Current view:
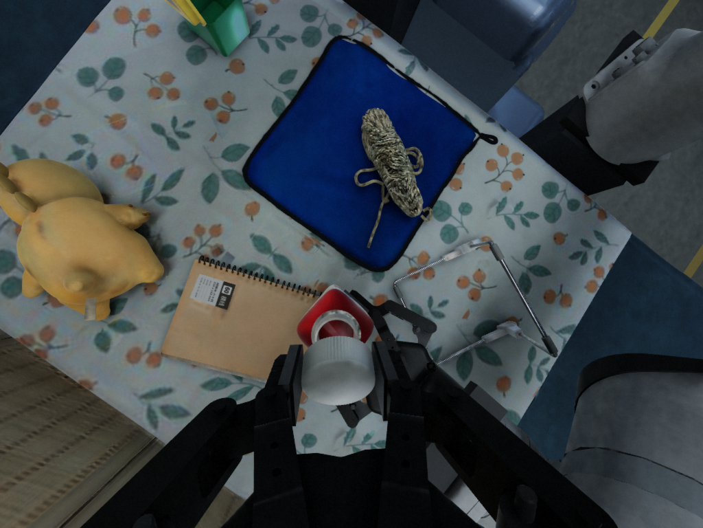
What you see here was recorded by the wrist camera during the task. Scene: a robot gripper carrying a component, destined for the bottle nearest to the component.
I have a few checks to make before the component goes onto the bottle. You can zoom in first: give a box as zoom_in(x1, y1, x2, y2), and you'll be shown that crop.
zoom_in(270, 280, 420, 430)
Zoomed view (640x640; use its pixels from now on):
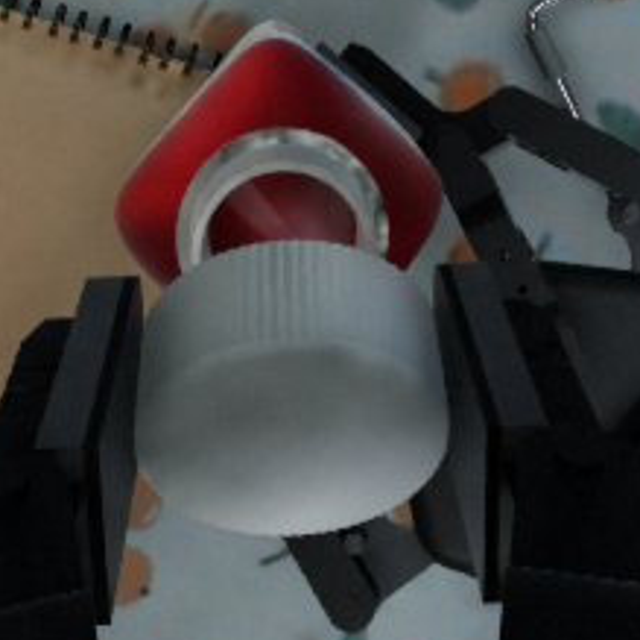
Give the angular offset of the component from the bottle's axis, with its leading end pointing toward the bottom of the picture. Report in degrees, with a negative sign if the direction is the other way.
-35
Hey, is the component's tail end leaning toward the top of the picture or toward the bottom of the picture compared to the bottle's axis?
Down
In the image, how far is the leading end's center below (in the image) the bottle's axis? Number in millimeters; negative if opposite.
1.7
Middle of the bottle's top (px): (283, 255)
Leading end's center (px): (290, 341)
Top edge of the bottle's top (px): (283, 159)
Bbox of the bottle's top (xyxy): [190, 161, 376, 349]
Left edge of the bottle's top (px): (188, 256)
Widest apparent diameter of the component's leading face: 295 px
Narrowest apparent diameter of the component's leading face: 194 px
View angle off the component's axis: 52°
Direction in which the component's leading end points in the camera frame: [-0.06, -0.54, 0.84]
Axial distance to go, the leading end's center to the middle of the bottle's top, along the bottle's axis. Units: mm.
Unclear when looking along the axis: roughly 27 to 49 mm. A look from the side would help.
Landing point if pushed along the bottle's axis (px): (284, 264)
